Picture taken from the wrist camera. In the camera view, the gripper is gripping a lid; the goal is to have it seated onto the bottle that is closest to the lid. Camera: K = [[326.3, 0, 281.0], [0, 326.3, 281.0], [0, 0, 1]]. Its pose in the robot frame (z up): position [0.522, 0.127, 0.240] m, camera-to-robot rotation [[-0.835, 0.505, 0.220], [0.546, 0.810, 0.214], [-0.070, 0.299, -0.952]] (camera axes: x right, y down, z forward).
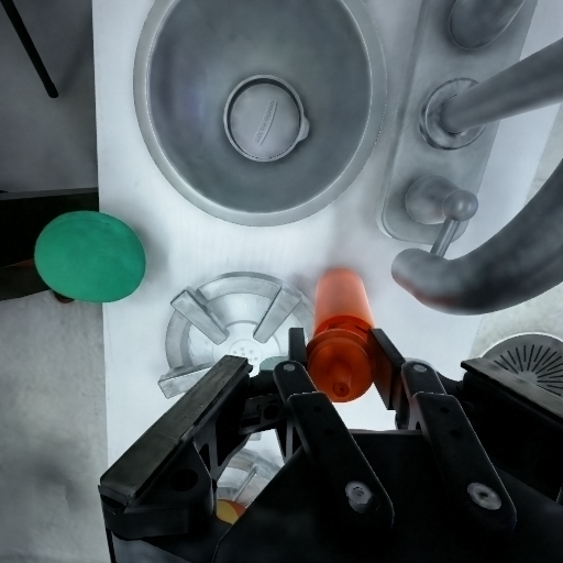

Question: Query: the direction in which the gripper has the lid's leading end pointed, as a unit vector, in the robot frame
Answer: [0.13, 0.20, -0.97]
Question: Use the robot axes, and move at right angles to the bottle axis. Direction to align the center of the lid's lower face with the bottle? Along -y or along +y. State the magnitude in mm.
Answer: 2 mm +y
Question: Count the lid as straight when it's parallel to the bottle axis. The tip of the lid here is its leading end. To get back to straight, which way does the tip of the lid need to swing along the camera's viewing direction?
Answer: Toward the camera
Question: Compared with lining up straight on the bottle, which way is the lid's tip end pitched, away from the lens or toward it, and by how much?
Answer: Away from the lens, 13°
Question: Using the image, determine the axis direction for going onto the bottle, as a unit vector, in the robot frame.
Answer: [0.00, 0.00, -1.00]
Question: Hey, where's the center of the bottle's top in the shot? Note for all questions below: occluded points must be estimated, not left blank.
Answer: (345, 347)
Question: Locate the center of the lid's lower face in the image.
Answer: (337, 363)
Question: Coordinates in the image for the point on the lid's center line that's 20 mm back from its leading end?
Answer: (342, 378)
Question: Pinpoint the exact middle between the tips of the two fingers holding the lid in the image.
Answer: (333, 344)
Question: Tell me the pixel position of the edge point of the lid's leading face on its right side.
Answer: (373, 357)
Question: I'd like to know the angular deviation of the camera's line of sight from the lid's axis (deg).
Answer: 19
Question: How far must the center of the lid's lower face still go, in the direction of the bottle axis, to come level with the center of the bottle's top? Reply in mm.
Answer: 14 mm
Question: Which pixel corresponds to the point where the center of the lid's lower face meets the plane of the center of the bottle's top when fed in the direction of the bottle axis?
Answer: (335, 349)
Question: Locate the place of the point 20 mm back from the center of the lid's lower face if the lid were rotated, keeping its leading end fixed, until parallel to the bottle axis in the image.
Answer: (342, 389)
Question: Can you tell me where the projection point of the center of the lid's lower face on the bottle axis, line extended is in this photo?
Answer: (348, 362)
